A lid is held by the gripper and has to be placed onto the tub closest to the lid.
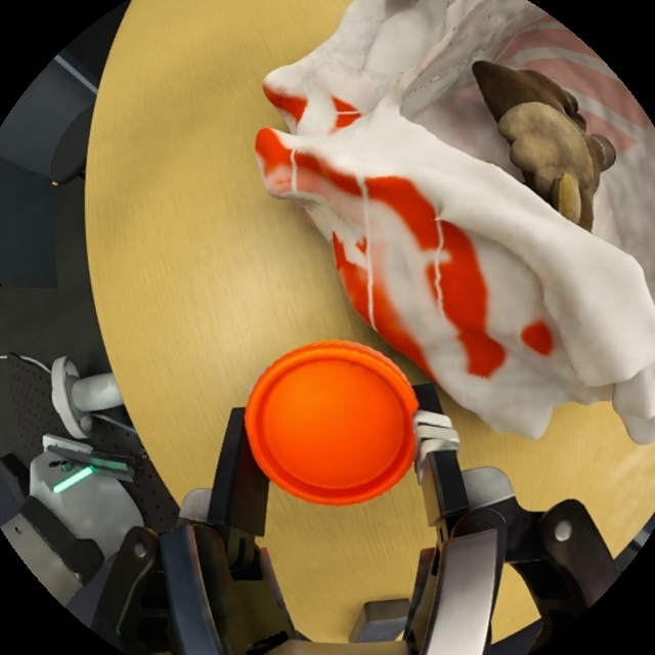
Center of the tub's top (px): (300, 412)
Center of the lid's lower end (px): (333, 423)
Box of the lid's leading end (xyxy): [254, 339, 418, 490]
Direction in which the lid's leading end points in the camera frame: [0.13, -0.02, 0.99]
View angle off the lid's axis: 22.7°
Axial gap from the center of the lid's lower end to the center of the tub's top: 23 mm
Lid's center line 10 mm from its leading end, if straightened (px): (334, 438)
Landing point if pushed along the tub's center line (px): (333, 398)
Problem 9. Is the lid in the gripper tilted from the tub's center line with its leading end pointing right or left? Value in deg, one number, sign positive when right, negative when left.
6.8
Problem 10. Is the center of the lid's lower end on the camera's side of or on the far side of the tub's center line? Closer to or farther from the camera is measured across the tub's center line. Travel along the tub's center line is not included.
Camera's side
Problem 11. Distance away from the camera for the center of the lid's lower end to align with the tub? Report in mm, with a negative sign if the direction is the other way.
8
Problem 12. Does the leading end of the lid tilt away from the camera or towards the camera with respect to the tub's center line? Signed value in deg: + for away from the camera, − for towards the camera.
1.2
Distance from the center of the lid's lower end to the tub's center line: 14 mm
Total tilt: 6.9°
